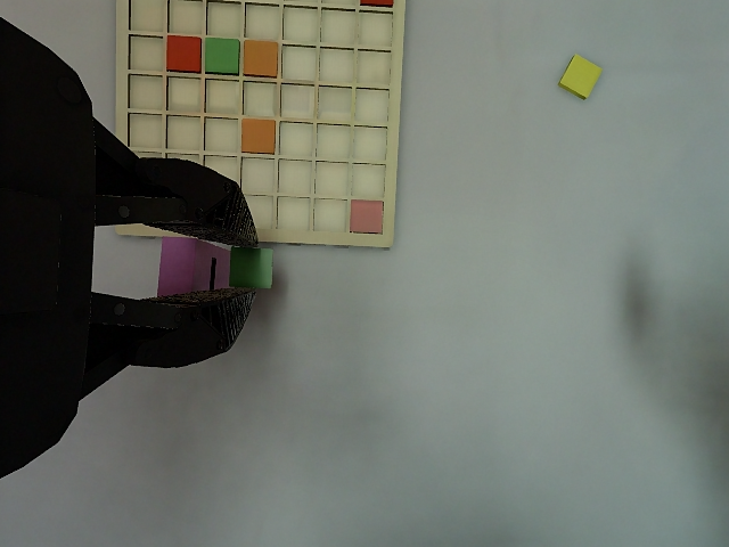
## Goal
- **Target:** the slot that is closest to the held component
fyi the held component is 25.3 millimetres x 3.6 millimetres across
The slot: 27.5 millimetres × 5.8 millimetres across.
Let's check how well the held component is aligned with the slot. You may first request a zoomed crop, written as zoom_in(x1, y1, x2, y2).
zoom_in(180, 200, 310, 330)
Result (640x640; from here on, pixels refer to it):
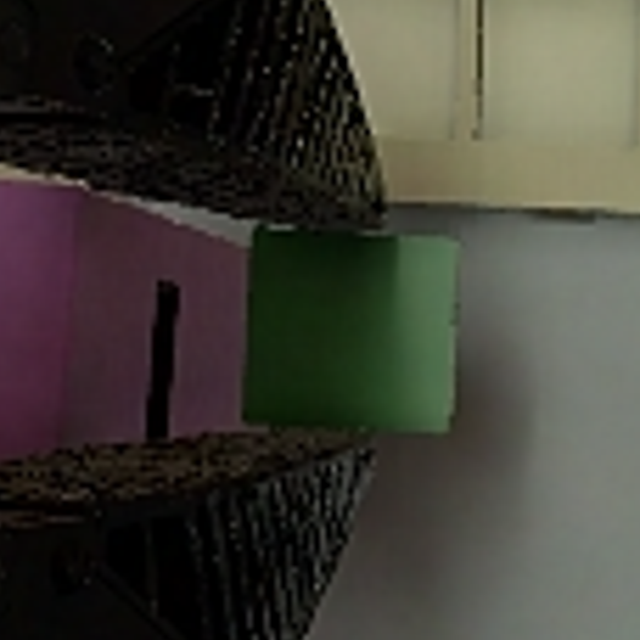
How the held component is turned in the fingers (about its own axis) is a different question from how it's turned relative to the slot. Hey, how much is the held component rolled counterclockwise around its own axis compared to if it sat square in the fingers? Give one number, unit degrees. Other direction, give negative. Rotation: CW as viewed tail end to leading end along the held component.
1
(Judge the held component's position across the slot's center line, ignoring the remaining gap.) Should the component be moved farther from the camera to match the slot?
Yes
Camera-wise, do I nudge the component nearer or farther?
farther
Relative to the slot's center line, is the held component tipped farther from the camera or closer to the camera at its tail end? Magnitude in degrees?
8° farther
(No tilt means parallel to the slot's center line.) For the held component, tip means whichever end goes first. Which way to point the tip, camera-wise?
Away from the camera.
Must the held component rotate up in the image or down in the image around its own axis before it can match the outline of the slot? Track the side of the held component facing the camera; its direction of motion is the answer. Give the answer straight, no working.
Up
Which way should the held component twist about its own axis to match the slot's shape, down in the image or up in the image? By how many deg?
5° up
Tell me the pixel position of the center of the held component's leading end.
(249, 325)
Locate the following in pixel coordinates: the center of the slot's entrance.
(159, 395)
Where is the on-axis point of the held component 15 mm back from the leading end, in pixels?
(371, 331)
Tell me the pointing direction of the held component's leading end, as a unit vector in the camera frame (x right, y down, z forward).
[-0.99, -0.05, -0.16]
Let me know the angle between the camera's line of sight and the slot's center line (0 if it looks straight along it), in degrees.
65
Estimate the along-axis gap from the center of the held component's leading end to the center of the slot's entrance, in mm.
13.3
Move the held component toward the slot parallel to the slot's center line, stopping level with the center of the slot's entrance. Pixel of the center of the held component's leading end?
(145, 320)
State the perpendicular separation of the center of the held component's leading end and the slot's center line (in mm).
10.9
